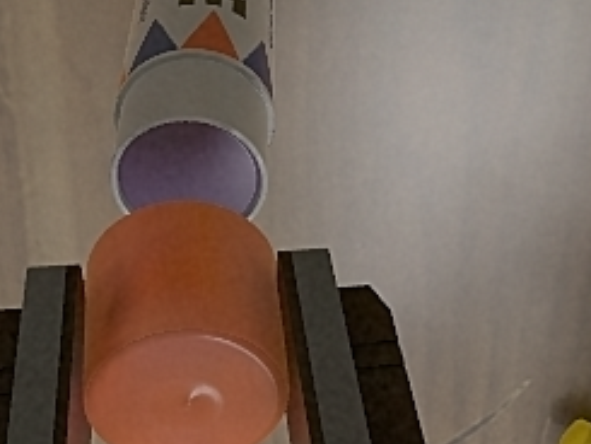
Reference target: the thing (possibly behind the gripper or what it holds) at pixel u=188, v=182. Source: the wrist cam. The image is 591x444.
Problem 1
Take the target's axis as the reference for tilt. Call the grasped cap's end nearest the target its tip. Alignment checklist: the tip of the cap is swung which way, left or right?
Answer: left
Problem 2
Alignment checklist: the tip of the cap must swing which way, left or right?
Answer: right
